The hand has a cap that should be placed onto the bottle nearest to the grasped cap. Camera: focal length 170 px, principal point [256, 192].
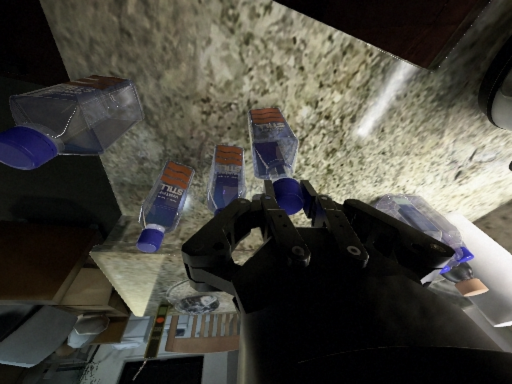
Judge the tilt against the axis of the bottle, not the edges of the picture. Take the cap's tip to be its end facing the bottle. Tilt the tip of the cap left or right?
Left
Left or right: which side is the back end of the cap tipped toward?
Left
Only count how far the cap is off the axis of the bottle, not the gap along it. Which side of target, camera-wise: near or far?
Near.
